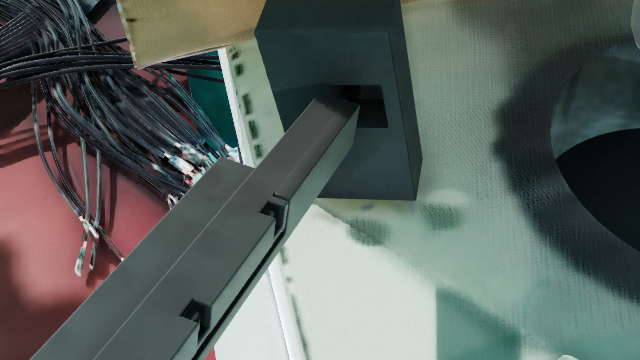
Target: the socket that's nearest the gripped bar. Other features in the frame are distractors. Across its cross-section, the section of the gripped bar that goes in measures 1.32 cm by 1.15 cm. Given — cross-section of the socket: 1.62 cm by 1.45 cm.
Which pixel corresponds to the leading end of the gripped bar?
[336, 119]

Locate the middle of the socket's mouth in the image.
[359, 106]

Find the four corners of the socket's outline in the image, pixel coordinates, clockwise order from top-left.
[328, 85], [380, 84], [388, 127], [338, 127]

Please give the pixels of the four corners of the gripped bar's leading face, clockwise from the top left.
[319, 91], [360, 103], [352, 146], [313, 133]

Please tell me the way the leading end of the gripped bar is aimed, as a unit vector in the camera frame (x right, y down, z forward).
[0.35, -0.49, 0.80]

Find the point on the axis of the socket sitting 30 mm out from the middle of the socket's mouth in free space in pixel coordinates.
[339, 188]

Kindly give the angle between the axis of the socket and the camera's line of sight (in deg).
45 degrees

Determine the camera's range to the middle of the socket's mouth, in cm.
23.6 cm

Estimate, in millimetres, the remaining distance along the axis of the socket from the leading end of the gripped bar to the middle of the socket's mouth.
9 mm

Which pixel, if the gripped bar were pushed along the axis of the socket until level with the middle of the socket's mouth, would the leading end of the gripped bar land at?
[342, 95]

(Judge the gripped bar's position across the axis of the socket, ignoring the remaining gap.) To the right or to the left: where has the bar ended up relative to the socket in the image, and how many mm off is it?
To the left, 5 mm

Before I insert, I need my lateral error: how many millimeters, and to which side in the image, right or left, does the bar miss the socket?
5 mm, left

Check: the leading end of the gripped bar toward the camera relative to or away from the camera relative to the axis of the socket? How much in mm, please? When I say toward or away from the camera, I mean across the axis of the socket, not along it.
Toward, 3 mm

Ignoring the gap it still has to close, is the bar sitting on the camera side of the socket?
Yes

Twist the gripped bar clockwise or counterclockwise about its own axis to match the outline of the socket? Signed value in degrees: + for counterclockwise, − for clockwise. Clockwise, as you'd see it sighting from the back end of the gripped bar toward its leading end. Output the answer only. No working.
15

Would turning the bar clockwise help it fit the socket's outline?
No.

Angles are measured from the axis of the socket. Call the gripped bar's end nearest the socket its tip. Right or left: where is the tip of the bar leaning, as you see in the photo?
right

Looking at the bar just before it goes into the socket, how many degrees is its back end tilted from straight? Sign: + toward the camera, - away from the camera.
+15°

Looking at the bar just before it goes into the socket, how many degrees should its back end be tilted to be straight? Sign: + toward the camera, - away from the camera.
-15°

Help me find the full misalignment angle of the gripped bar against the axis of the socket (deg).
19 degrees
